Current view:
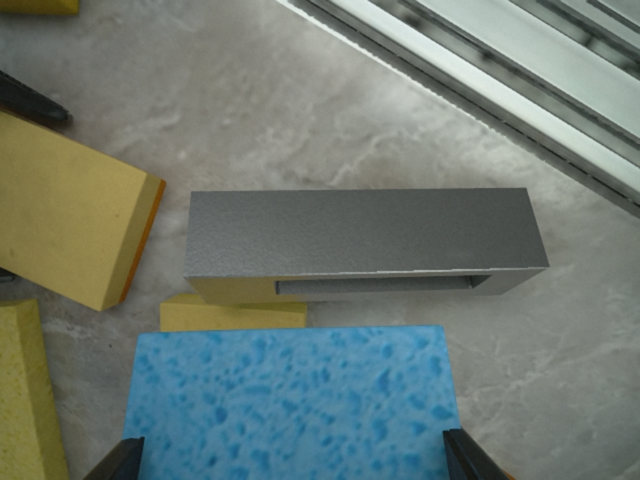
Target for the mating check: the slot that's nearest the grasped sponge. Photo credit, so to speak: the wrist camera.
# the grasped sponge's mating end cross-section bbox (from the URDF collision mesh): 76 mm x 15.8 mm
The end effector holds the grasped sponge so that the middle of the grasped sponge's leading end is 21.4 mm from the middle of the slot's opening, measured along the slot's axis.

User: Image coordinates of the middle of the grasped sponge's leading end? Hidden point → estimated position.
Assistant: (294,329)

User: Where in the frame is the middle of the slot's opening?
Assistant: (380,284)

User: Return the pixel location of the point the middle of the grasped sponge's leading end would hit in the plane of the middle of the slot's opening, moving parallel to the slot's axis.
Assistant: (292,254)

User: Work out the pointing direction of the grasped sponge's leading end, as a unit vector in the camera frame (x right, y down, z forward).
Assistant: [-0.04, -0.91, 0.40]

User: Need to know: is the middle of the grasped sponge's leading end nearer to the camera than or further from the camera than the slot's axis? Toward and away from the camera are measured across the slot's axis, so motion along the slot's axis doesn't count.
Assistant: nearer

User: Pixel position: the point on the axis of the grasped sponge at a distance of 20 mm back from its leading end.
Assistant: (295,411)

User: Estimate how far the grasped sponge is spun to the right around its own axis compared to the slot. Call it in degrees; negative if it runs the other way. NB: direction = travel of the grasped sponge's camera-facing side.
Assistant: 0

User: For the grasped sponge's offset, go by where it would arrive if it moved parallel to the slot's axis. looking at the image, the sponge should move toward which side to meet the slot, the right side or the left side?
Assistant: the right side

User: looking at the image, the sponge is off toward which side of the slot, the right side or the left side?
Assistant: the left side

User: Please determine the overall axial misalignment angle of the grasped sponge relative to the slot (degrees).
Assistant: 0
